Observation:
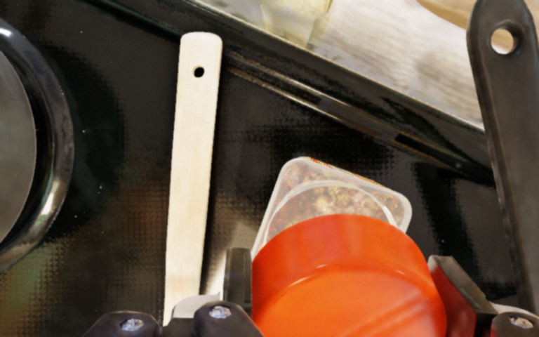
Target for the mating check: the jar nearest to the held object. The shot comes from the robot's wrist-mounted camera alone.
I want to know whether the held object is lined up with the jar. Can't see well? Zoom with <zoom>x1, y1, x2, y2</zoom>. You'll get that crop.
<zoom>240, 67, 510, 337</zoom>
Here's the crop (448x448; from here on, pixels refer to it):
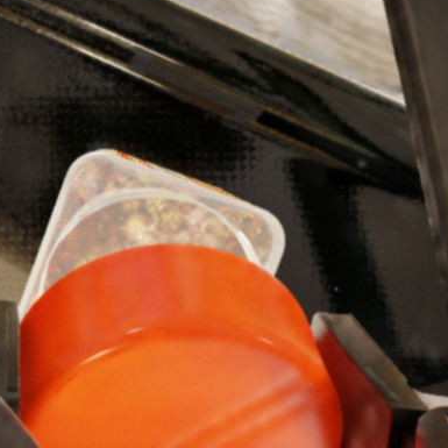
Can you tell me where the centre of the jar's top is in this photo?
[153, 315]
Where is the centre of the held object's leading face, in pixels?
[159, 371]
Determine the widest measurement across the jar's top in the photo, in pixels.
238 px
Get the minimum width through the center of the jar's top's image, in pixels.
232 px
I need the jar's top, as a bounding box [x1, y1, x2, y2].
[35, 196, 273, 431]
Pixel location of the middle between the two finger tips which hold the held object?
[158, 347]
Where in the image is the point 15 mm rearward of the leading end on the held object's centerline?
[171, 429]
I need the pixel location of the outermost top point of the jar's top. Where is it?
[153, 196]
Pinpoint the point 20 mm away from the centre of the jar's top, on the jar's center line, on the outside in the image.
[158, 336]
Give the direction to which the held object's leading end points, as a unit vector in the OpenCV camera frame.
[-0.03, -0.46, 0.89]
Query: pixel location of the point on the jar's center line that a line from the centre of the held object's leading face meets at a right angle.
[160, 342]
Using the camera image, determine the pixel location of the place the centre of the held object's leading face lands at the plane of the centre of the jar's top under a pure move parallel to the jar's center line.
[152, 340]
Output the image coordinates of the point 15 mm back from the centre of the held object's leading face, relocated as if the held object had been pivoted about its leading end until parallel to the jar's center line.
[164, 395]
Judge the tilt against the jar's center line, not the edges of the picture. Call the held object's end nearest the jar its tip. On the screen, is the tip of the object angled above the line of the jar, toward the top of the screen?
Yes
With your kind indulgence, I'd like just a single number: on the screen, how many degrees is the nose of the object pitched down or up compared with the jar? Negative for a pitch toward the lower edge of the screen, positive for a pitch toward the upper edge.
+25°
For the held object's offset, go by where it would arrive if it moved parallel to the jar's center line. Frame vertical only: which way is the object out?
Toward the bottom
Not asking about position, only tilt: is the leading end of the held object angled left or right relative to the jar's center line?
Left
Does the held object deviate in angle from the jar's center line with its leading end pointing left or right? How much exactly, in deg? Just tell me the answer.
Left, 5°
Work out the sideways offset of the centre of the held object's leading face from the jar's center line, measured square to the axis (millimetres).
5 mm
